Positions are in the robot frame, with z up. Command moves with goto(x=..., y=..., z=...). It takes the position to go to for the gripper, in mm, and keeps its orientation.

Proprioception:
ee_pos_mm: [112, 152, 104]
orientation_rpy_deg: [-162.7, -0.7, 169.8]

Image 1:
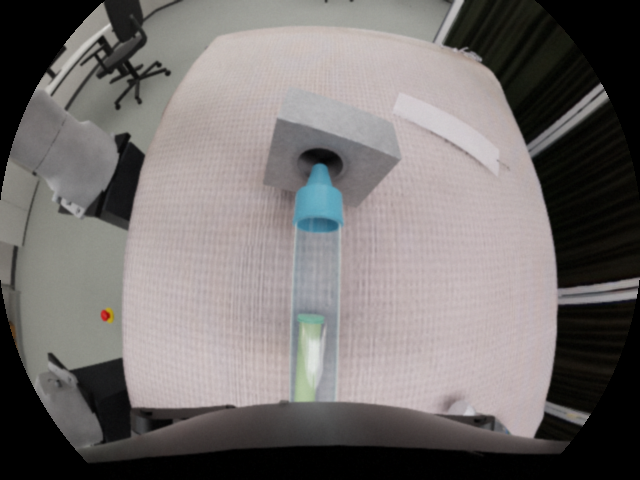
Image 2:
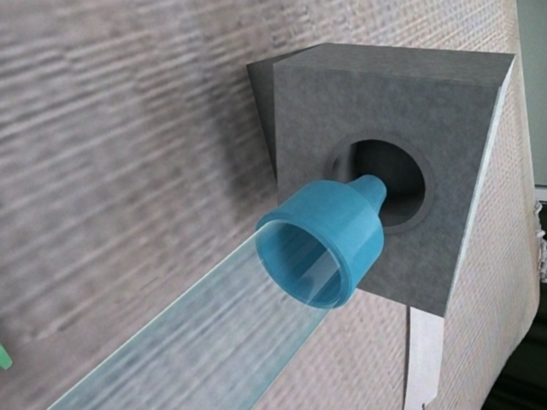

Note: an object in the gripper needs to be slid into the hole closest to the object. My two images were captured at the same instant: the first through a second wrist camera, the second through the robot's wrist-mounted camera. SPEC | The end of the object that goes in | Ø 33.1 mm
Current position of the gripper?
[112, 152, 104]
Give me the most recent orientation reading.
[-162.7, -0.7, 169.8]
